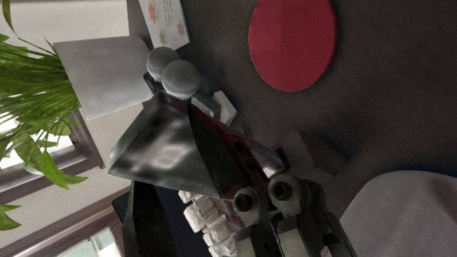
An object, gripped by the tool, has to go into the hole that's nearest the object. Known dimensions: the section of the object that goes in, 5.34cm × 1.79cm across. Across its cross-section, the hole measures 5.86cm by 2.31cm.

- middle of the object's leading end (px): (258, 178)
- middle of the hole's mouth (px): (260, 174)
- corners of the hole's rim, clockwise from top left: (236, 178), (281, 145), (291, 169), (241, 200)
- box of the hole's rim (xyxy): [236, 145, 291, 200]
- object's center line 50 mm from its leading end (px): (217, 163)
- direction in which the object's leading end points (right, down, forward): [0.68, 0.36, 0.64]
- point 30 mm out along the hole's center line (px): (235, 165)
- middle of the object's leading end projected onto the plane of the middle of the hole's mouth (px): (261, 179)
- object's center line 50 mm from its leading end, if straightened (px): (212, 163)
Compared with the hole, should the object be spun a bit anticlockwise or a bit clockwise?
clockwise
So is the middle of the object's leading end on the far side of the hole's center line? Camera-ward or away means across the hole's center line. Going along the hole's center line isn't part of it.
no
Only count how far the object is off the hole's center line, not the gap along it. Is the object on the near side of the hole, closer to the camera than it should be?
Yes
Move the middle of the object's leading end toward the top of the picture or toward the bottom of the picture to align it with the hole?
up
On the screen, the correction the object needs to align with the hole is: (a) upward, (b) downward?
(a) upward
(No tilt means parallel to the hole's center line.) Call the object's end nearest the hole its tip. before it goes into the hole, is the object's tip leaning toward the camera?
no
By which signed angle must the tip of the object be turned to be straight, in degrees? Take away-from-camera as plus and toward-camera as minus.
-6°
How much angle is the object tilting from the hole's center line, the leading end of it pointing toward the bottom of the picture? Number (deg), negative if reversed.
1
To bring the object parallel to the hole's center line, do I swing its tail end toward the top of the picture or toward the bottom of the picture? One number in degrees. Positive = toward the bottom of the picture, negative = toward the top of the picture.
1
